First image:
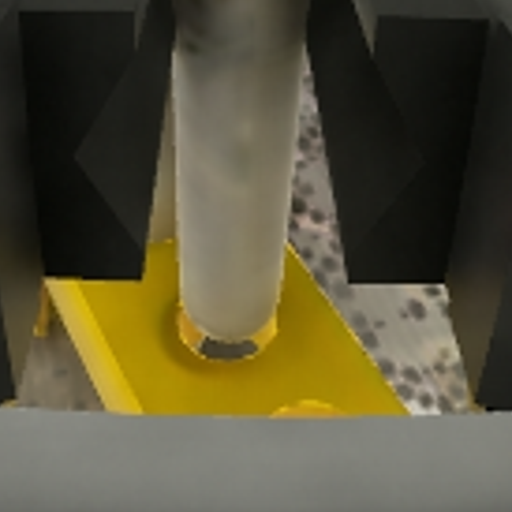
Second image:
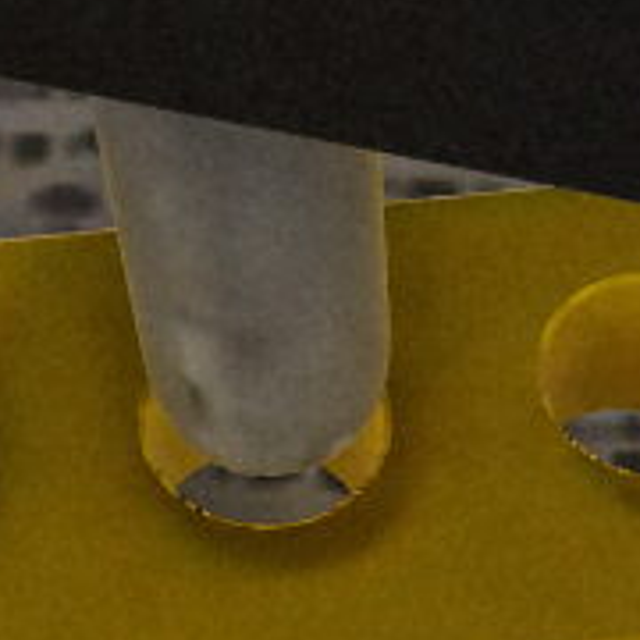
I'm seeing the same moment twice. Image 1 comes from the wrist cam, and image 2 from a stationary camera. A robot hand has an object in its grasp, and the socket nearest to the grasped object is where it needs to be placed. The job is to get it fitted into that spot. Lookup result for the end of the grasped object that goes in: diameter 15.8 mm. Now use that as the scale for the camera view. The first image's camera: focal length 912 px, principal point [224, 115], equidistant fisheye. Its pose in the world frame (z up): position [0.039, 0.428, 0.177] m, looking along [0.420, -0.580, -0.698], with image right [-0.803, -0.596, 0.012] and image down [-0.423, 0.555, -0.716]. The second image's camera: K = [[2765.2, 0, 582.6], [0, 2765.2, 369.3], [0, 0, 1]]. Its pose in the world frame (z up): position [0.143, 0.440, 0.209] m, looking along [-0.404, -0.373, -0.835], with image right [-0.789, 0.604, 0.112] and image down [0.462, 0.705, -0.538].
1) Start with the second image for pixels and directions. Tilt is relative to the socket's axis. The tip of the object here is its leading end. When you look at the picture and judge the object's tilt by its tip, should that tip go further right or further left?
The tip should go further left.
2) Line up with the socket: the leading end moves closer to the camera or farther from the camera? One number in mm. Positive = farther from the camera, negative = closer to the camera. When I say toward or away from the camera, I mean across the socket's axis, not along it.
-0.2
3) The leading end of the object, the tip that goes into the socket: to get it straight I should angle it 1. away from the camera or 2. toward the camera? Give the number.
1
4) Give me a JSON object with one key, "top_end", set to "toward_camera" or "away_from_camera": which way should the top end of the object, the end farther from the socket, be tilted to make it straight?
{"top_end": "toward_camera"}
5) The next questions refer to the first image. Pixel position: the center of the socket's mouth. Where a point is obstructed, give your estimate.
[227, 317]
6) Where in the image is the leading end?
[229, 315]
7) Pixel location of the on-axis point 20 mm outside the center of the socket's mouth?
[228, 243]
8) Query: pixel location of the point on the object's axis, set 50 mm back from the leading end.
[238, 62]
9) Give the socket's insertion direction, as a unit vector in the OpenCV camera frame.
[-0.01, 0.72, 0.70]
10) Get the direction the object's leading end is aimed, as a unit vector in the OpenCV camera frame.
[-0.02, 0.78, 0.62]
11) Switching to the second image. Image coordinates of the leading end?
[274, 404]
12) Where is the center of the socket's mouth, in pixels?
[266, 418]
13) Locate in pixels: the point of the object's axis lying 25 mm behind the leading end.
[244, 167]
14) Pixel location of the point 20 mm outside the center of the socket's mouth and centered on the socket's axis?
[271, 246]
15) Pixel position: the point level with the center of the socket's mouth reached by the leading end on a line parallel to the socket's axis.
[274, 415]
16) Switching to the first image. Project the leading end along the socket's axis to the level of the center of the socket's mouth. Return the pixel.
[229, 320]
